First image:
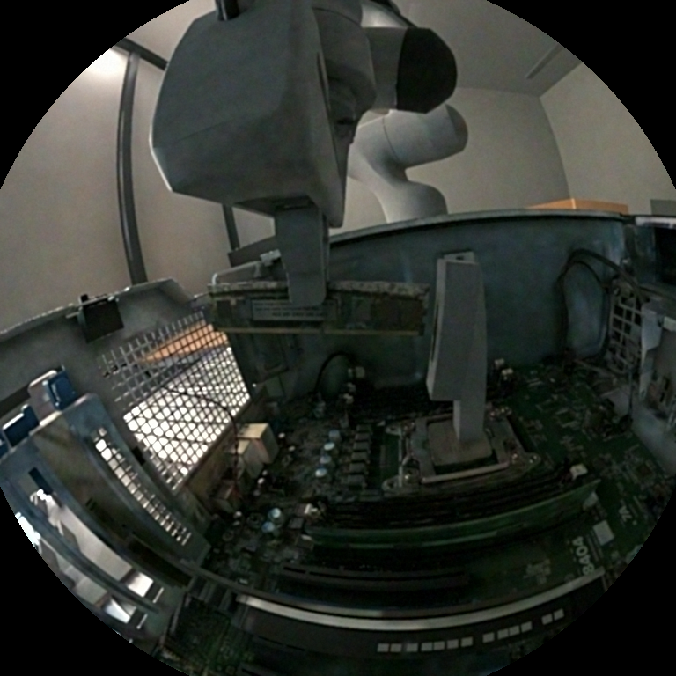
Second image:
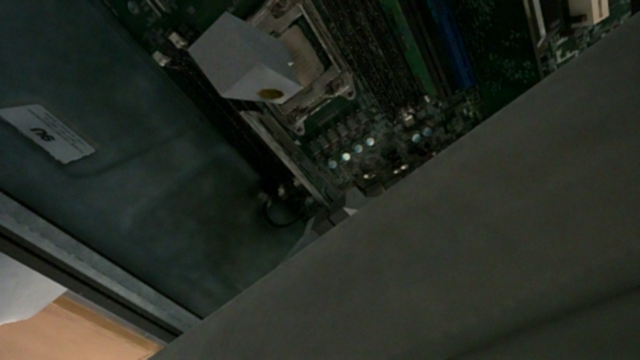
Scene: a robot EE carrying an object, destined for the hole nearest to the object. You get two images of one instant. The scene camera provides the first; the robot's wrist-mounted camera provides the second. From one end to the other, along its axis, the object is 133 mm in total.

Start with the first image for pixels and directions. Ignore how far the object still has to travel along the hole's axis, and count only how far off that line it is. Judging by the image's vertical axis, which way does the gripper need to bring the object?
Down
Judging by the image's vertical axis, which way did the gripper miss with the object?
Up
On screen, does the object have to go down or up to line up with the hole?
Down
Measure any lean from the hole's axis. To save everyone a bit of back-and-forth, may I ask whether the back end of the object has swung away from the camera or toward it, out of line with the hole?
Toward
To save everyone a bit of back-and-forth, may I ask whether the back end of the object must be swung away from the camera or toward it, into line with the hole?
Away
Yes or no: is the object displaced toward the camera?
No
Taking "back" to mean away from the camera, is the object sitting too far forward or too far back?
too far back
